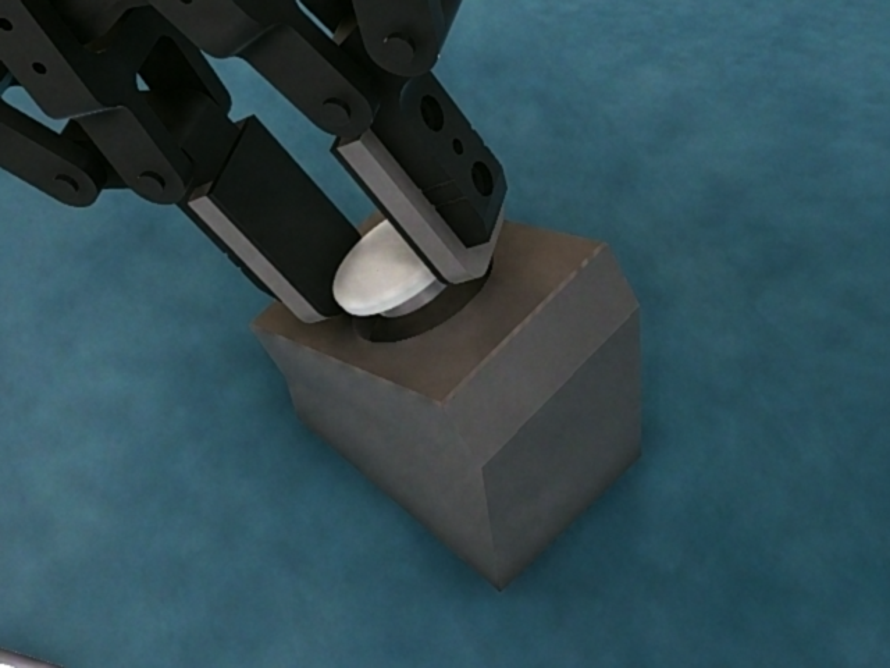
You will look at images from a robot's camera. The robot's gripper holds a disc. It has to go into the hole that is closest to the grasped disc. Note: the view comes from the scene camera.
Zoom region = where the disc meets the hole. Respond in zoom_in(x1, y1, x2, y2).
zoom_in(230, 160, 520, 450)
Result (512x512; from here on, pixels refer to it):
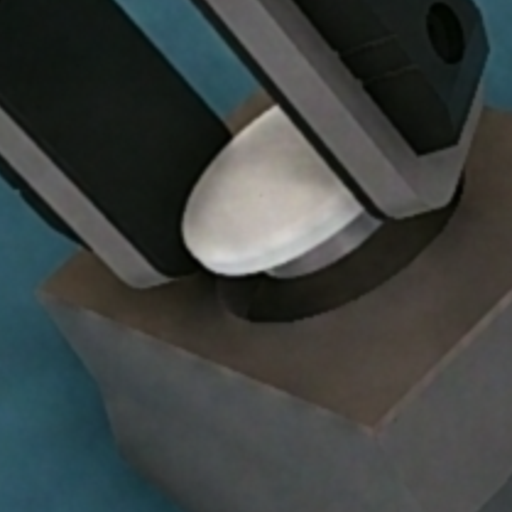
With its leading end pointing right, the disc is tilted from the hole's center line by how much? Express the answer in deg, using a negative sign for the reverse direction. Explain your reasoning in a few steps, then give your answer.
Leading end at [331, 215]
10 mm back along its center line: [281, 149]
If it were straight, that would be at [289, 145]
The difference has a component of 8.1 px left
At about 9.25 px/mm, that's 8.1 / 9.25 = 0.9 mm
Its rear end leans asin(0.9 / 10) = 5° that way, so its leading end points right
Answer: +5
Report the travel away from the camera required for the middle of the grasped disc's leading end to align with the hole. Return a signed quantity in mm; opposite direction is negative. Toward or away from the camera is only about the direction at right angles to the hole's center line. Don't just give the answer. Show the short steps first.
Leading end at [331, 215], hole at [338, 226]
Gap along the axis ≈ 1.7 mm
Pushed straight in, it lands at [338, 226]
Its miss has a component of 0.5 px away from the camera
Scale that way ≈ 4.41 px/mm
Offset = 0.5 / 4.41 = 0.1 mm
Answer: -0.1
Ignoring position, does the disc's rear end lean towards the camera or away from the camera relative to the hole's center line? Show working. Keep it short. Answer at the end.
If it were straight, the disc would be seen about 61° from end-on
It's seen about 64° from end-on
Its rear end leans 64 - 61 = 3° away from the camera, so its leading end points towards the camera
Answer: away
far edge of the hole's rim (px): [305, 171]
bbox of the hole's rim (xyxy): [217, 136, 464, 323]
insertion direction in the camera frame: [0.45, 0.73, 0.52]
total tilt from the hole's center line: 5°
